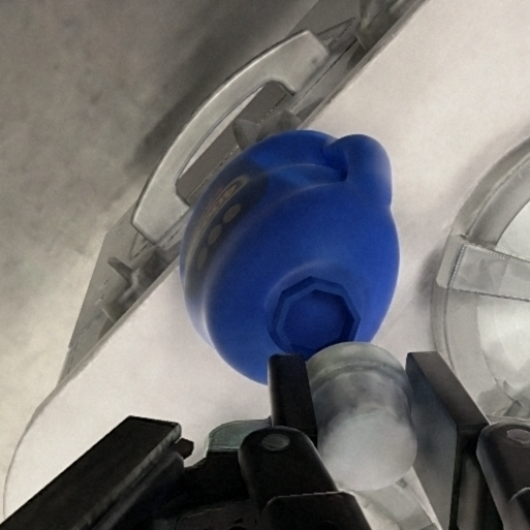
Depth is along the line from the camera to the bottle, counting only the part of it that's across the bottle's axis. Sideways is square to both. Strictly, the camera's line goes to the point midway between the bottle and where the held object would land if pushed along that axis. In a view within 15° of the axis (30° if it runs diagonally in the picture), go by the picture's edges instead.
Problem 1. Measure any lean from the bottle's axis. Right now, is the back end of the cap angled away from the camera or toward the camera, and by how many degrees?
Away from the camera, 5 degrees
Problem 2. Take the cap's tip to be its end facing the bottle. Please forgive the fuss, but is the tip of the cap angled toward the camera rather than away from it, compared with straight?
Yes
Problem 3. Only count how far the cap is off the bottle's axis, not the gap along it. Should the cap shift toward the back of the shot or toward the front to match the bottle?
Toward the front
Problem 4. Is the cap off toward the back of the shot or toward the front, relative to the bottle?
Toward the back
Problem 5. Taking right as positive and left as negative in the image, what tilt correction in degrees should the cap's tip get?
-7°
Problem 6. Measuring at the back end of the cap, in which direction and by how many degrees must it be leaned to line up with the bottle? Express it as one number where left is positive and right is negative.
-7°
